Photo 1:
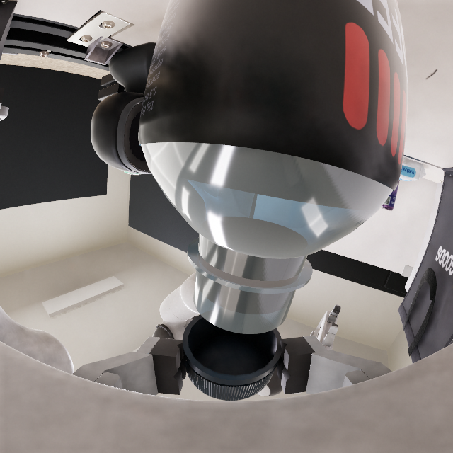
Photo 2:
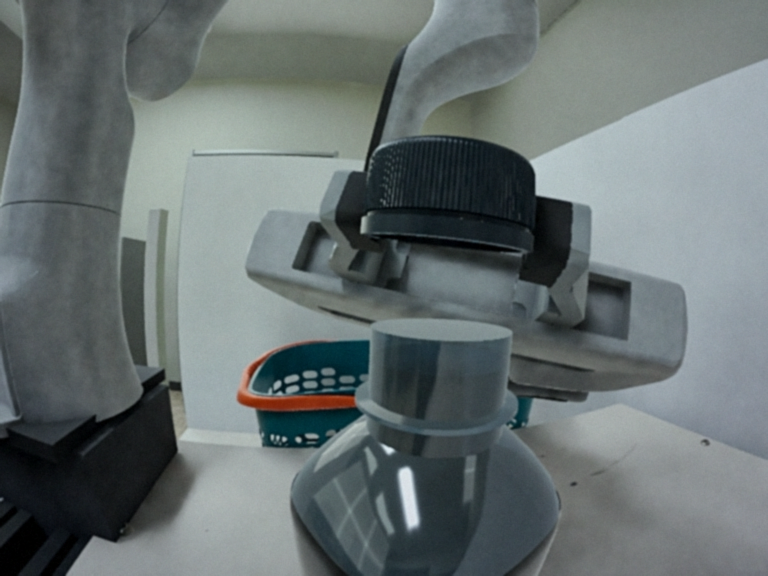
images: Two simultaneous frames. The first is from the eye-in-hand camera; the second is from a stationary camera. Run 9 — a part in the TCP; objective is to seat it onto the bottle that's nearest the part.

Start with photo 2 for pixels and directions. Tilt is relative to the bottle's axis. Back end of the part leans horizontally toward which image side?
Right

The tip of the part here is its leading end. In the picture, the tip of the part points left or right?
left

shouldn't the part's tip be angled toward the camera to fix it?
yes
